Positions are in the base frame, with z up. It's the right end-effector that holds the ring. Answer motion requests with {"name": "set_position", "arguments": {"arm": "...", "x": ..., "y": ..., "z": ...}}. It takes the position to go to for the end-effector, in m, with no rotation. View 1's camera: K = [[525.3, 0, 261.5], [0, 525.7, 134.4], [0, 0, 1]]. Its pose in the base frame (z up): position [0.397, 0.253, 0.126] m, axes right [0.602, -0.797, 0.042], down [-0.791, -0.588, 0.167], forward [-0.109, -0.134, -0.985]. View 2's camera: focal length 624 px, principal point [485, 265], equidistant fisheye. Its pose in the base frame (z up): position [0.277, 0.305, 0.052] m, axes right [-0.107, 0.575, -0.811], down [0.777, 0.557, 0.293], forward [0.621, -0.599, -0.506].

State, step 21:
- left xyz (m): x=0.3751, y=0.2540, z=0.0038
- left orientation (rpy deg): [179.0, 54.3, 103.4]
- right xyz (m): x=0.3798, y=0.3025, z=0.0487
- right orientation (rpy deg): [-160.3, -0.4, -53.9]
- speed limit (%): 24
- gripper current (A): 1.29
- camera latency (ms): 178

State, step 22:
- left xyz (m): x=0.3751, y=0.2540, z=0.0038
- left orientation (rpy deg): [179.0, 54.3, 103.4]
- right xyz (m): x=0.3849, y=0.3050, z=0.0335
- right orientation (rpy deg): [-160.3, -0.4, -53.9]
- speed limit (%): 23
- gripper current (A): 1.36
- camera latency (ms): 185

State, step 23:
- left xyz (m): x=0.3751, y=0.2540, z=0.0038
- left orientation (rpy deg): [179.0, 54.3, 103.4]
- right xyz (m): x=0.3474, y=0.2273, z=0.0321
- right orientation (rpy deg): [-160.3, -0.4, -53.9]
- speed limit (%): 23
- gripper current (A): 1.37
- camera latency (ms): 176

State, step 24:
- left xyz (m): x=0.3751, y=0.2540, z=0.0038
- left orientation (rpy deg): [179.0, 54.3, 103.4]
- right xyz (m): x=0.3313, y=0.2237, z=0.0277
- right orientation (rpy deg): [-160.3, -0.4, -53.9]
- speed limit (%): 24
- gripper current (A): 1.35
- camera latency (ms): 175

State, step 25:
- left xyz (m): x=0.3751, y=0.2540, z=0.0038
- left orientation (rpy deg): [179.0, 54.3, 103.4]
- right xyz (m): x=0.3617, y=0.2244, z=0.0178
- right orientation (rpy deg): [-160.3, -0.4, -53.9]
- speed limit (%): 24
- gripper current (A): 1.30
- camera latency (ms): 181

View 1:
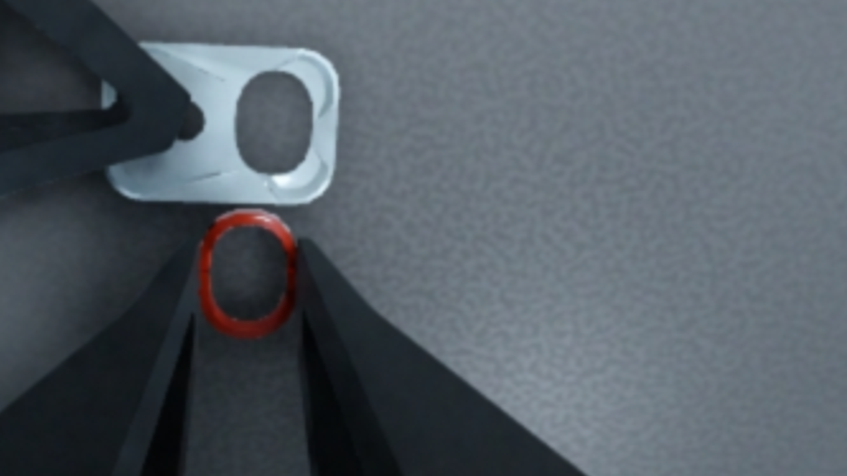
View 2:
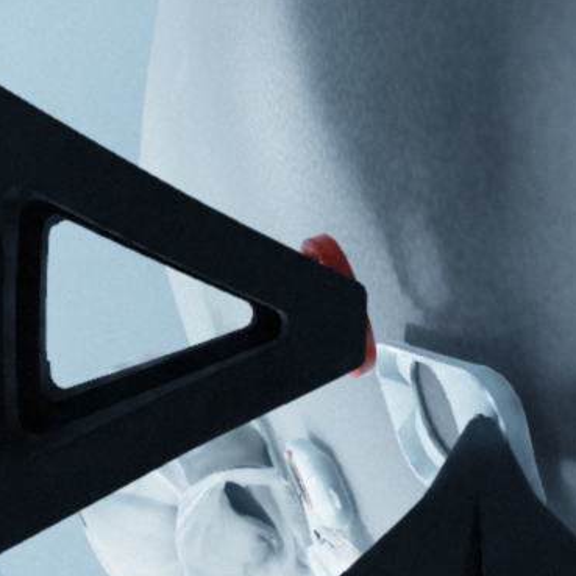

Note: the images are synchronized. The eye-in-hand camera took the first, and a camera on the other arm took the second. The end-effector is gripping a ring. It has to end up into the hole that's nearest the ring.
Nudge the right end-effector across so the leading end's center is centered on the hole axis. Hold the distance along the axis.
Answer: {"name": "set_position", "arguments": {"arm": "right", "x": 0.3830, "y": 0.2479, "z": 0.0178}}
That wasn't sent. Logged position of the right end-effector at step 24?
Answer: x=0.3313, y=0.2237, z=0.0277
